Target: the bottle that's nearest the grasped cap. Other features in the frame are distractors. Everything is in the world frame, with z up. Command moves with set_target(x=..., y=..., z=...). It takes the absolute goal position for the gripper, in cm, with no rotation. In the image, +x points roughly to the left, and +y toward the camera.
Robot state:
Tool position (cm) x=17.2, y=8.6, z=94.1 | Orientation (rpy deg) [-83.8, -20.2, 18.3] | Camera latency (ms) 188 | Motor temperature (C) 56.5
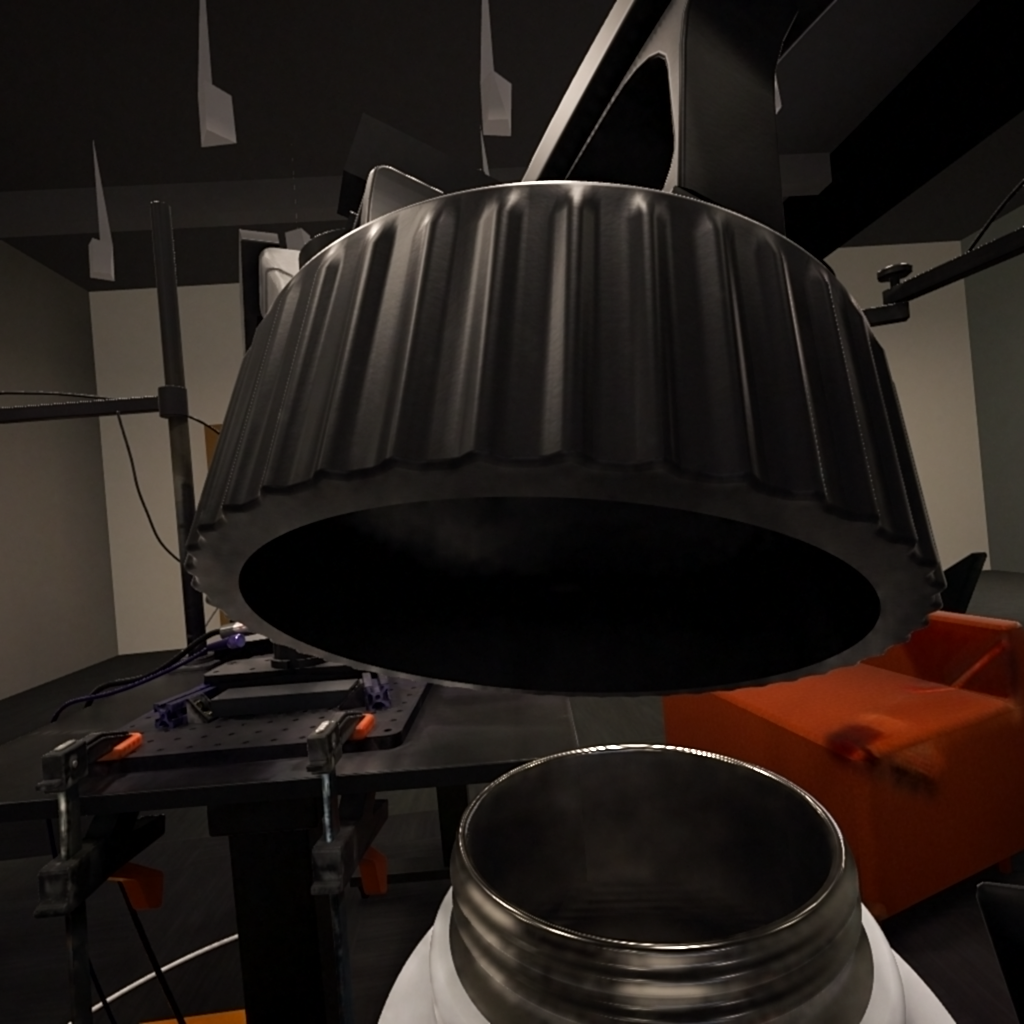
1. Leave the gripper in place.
set_target(x=17.2, y=8.6, z=94.1)

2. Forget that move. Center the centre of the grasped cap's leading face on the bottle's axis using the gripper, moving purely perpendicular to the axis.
set_target(x=15.8, y=5.5, z=94.1)

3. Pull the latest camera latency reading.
188 ms
